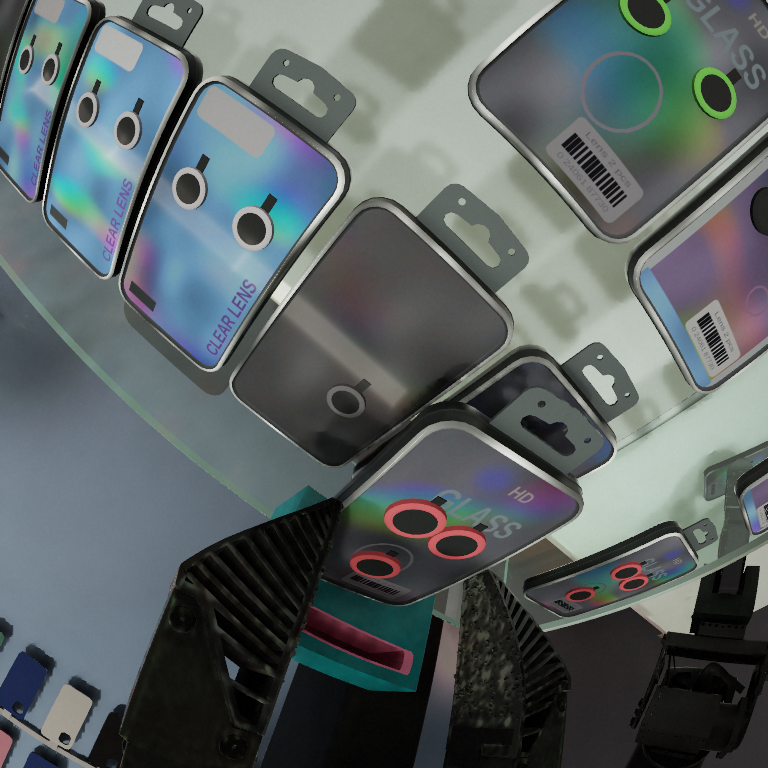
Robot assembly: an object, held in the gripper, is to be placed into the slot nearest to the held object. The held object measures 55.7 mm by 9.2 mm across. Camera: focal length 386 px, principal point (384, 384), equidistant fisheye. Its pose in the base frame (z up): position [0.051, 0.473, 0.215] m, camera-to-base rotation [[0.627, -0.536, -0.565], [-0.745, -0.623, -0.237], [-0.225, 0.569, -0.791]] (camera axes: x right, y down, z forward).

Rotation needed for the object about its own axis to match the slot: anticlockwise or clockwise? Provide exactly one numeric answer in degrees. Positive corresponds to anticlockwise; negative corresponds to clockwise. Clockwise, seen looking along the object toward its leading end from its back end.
-5

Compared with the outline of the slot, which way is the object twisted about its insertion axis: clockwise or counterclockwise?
It's twisted counterclockwise.

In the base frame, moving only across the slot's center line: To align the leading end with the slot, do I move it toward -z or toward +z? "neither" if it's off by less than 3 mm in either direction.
+z

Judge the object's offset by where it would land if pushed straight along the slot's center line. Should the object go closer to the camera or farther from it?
Farther

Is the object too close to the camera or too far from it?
Too close

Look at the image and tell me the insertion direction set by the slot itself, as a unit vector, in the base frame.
[-1.00, 0.00, 0.00]

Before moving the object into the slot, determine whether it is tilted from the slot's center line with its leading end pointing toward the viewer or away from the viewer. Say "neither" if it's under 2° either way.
Away

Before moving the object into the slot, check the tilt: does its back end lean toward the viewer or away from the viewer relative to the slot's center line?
Toward

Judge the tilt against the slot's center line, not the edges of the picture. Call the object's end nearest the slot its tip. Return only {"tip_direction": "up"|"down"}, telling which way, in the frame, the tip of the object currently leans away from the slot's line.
{"tip_direction": "down"}

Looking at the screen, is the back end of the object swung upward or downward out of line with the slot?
upward
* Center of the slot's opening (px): (354, 641)
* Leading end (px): (342, 579)
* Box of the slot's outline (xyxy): [297, 605, 403, 670]
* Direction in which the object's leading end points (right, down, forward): [-0.56, 0.64, 0.53]
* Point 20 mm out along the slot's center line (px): (384, 638)
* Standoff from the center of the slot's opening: 17.8 mm
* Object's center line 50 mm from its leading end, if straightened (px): (435, 548)
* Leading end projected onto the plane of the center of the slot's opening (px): (319, 586)
